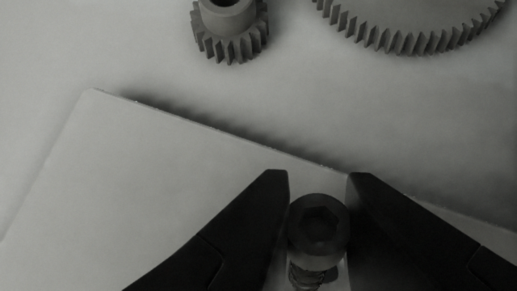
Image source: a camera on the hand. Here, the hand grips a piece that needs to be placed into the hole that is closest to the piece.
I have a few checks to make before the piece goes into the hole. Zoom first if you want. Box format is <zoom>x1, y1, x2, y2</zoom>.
<zoom>240, 171, 360, 291</zoom>
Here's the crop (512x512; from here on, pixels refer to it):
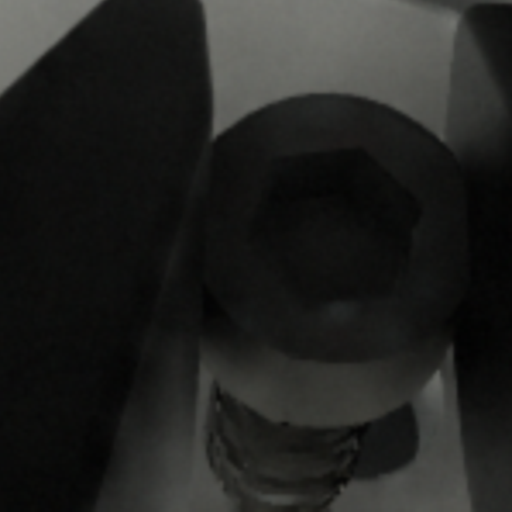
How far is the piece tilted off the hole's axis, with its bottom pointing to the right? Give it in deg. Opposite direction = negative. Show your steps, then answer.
Bottom at (280, 443)
20 mm back along its center line: (316, 297)
If it were straight, that would be at (296, 370)
The difference has a component of 22.2 px to the right
At about 22.75 px/mm, that's 22.2 / 22.75 = 1.0 mm
Its upper end leans asin(1.0 / 20) = 3° that way, so its bottom points to the left
Answer: -3
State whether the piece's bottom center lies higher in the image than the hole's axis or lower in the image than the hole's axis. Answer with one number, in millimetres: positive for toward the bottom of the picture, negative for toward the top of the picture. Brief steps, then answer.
Bottom at (280, 443), hole at (358, 392)
Gap along the axis ≈ 8.0 mm
Pushed straight in, it lands at (274, 466)
Its miss has a component of 73.5 px toward the bottom of the picture
Scale that way ≈ 18.64 px/mm
Offset = 73.5 / 18.64 = 3.9 mm
Answer: 3.9
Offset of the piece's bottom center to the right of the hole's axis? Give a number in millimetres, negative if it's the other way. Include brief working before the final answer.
Bottom at (280, 443), hole at (358, 392)
Gap along the axis ≈ 8.0 mm
Pushed straight in, it lands at (274, 466)
Its miss has a component of 86.5 px to the left
Scale that way ≈ 18.36 px/mm
Offset = 86.5 / 18.36 = 4.7 mm
Answer: -4.7
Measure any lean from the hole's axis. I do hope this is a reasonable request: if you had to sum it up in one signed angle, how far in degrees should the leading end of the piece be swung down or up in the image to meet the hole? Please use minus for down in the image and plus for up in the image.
+9°
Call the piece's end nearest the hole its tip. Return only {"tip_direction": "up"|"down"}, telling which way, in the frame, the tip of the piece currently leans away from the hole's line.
{"tip_direction": "down"}
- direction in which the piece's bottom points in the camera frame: [-0.01, 0.51, 0.86]
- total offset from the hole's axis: 6.1 mm
